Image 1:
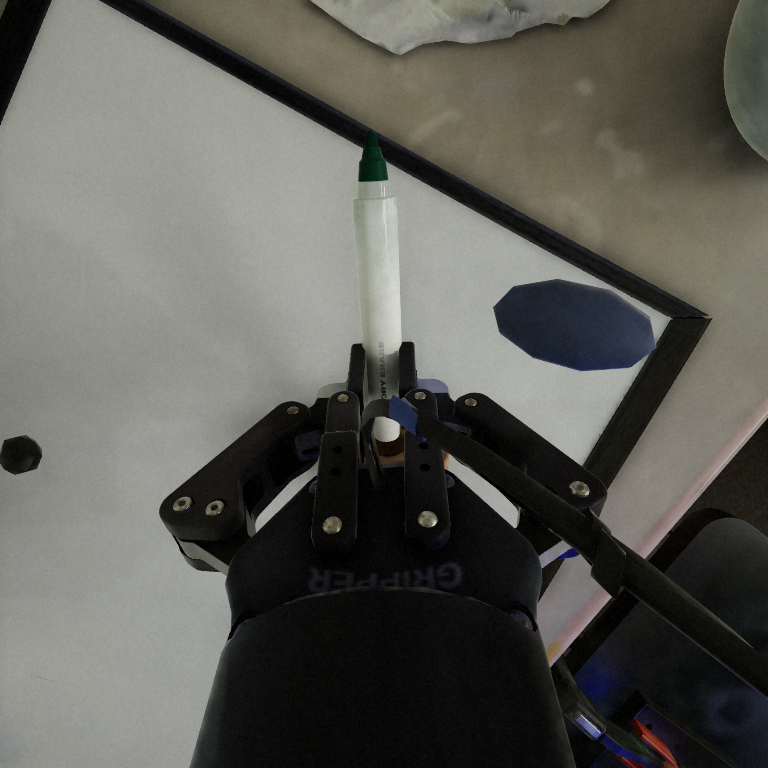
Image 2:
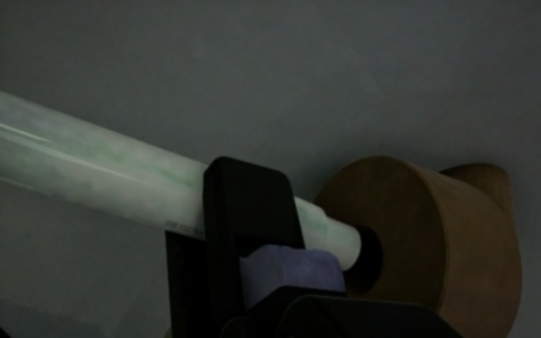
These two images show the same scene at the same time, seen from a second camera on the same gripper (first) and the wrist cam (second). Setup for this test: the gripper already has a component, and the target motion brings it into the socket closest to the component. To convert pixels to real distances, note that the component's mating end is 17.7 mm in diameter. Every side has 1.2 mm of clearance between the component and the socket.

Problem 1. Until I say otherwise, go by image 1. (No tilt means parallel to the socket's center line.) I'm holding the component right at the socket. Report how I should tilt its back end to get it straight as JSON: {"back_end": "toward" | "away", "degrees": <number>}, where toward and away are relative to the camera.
{"back_end": "toward", "degrees": 6}
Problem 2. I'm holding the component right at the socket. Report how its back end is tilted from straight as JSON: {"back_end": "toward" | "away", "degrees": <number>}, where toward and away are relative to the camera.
{"back_end": "away", "degrees": 6}
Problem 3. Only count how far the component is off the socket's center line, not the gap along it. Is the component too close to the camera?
No.
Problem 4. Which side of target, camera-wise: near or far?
Far.
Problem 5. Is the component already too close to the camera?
No
